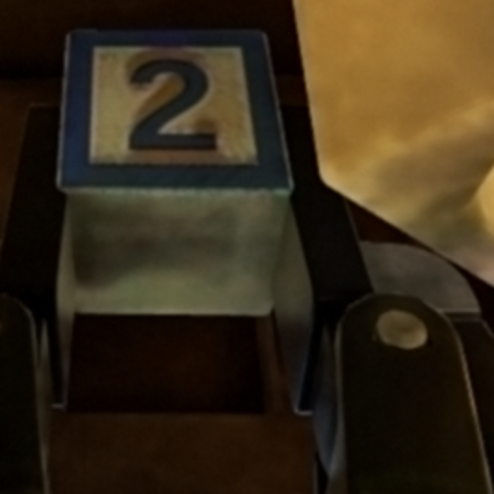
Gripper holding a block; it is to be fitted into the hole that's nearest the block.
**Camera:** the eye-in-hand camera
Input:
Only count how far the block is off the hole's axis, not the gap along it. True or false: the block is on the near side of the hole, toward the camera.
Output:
False
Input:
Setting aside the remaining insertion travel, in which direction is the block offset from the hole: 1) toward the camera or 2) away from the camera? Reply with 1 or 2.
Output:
2
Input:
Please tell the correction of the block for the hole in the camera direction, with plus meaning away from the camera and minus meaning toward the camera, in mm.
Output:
-8 mm
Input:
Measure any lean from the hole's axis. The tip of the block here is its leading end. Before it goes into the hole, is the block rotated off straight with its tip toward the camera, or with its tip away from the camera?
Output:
It's rotated with its tip toward the camera.
